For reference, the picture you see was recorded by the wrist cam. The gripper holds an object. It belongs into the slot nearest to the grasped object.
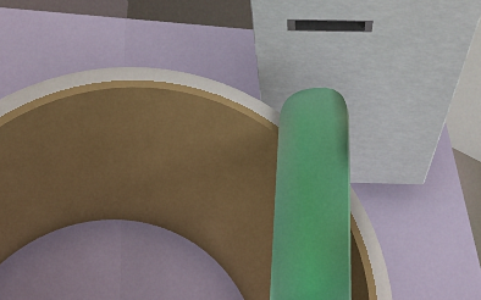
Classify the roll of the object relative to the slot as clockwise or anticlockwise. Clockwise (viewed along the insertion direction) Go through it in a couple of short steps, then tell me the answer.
Across its leading end, its midline runs from (290, 93) to (339, 88)
Matched to the slot, that would run from (289, 90) to (340, 91)
So it's rolled about 14° anticlockwise
Answer: Anticlockwise

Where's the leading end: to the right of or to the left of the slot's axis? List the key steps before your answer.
Leading end at (314, 90), slot at (329, 25)
Gap along the axis ≈ 15.9 mm
Pushed straight in, it lands at (316, 24)
Its miss has a component of 13.8 px to the left
Scale that way ≈ 4.91 px/mm
Offset = 13.8 / 4.91 = 2.8 mm
Answer: Left

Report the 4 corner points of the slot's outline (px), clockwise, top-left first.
(294, 20), (365, 21), (364, 31), (294, 30)

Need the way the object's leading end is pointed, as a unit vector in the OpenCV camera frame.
[0.04, -0.84, 0.54]

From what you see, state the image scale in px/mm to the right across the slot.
4.9

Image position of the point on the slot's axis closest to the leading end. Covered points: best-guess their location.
(329, 92)
